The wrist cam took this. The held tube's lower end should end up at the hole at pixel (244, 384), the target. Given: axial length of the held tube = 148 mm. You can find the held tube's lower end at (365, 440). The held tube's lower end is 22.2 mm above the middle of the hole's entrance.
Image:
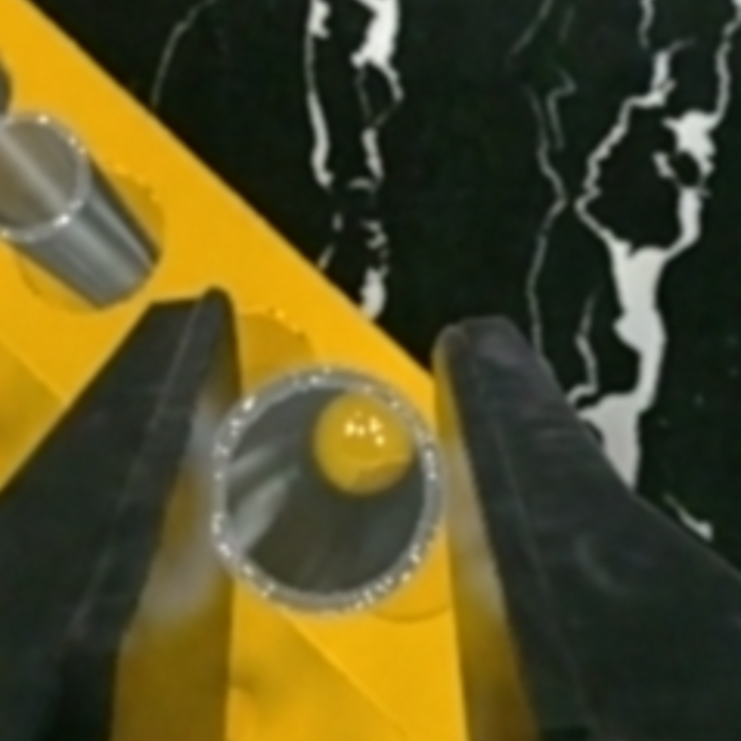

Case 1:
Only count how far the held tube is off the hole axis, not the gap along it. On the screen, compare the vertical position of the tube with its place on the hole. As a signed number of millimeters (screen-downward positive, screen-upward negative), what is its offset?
+8 mm
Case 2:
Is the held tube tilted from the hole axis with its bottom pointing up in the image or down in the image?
up
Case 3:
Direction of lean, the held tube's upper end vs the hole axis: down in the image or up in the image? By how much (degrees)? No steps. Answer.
down, 2 deg
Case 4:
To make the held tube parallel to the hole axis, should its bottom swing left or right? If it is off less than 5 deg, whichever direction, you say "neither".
neither
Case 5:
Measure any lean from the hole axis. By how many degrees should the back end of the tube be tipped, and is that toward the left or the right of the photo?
2°, toward the right.
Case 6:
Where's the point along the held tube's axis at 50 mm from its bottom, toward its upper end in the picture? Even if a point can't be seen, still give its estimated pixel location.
(357, 450)
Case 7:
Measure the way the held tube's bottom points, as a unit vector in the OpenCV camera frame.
[0.00, 0.23, 0.97]
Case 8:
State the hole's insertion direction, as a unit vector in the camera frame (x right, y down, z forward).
[-0.03, 0.27, 0.96]
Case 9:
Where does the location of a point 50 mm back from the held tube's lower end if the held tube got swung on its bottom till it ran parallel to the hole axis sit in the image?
(372, 432)
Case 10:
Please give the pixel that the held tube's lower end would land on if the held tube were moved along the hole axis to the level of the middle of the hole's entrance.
(363, 443)
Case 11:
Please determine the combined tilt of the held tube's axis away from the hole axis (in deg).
3 deg
